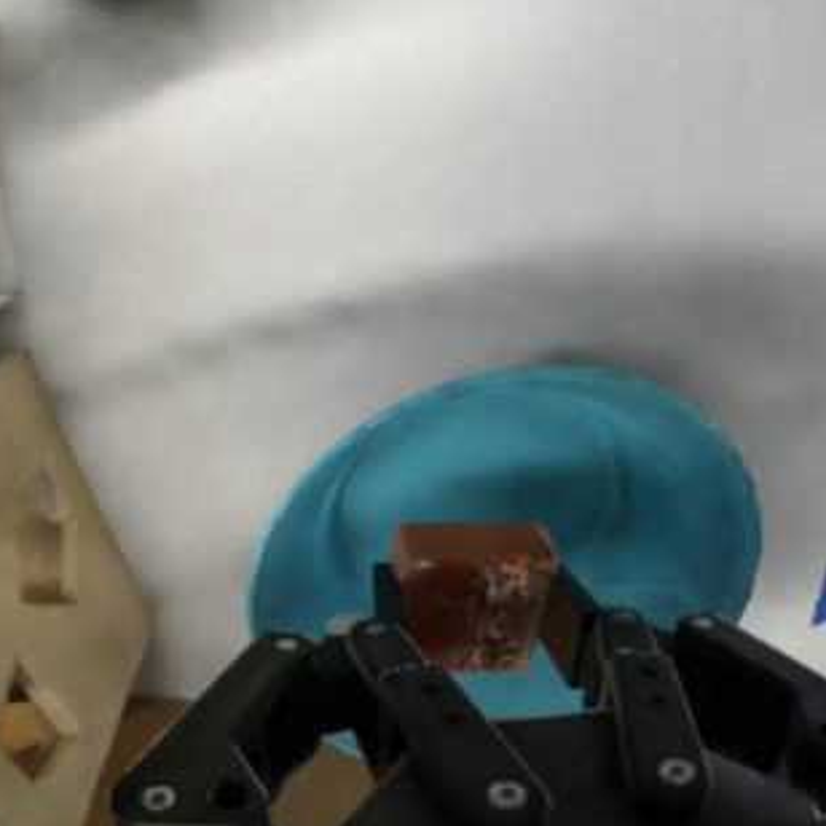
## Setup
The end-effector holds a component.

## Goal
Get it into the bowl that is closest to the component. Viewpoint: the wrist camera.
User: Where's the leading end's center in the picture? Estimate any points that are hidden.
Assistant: (460, 585)

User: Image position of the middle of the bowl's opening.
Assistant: (520, 627)

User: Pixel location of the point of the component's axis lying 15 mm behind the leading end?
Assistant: (468, 618)

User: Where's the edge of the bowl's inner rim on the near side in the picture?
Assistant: (460, 383)

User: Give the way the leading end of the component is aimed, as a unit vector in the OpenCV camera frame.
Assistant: [-0.01, -0.51, 0.86]

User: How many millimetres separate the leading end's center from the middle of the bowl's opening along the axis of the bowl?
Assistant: 3.1 mm

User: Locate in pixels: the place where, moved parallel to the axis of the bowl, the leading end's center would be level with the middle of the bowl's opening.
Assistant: (459, 578)

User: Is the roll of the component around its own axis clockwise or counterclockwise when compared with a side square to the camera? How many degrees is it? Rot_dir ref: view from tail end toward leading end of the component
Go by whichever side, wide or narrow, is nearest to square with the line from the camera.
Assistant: clockwise, 17°

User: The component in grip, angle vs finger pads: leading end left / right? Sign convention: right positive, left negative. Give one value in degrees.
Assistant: 0

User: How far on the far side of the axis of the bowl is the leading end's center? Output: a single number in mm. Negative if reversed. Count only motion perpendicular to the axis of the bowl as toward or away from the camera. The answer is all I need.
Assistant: -26.7

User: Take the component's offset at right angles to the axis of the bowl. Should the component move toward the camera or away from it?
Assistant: away

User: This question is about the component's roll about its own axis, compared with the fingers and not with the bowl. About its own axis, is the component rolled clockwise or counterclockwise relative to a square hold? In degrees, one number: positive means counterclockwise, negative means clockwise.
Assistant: -1

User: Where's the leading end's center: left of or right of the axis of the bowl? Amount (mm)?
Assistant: left, 14.8 mm
